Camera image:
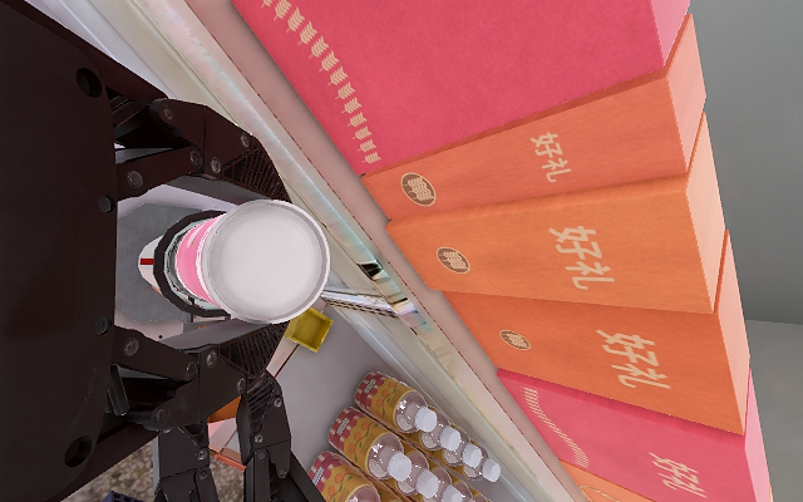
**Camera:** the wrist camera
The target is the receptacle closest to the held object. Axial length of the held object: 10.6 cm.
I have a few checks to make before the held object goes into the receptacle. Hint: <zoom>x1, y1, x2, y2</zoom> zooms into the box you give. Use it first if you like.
<zoom>110, 150, 310, 350</zoom>
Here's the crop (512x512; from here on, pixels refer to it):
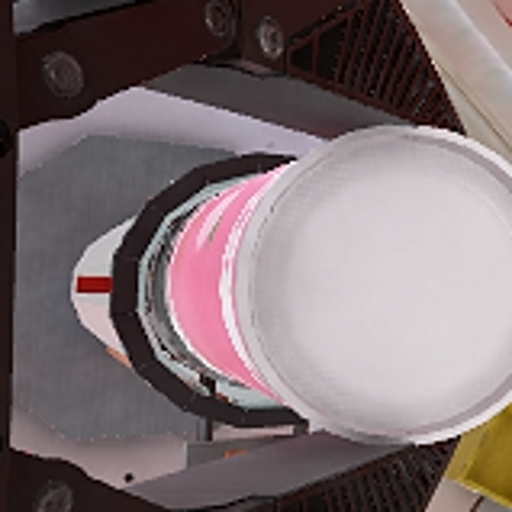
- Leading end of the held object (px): (291, 281)
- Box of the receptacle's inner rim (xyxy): [140, 175, 396, 405]
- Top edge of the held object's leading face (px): (293, 174)
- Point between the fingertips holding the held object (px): (415, 283)
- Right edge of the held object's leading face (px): (400, 281)
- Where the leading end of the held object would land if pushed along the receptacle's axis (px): (290, 281)
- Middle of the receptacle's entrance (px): (279, 290)
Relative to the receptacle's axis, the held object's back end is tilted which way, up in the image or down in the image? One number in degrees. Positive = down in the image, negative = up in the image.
0
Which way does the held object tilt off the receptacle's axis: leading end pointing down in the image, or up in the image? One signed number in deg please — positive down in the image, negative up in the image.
0
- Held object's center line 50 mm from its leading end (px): (339, 282)
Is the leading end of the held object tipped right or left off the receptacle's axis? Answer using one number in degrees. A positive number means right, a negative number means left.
1
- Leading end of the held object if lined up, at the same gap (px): (280, 290)
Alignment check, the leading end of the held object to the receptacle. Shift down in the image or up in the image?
Down
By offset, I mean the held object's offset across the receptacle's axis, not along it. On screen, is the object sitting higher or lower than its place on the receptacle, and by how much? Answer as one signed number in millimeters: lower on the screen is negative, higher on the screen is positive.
+2.5 mm
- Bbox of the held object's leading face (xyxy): [164, 175, 399, 389]
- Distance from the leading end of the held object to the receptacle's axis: 3.8 mm
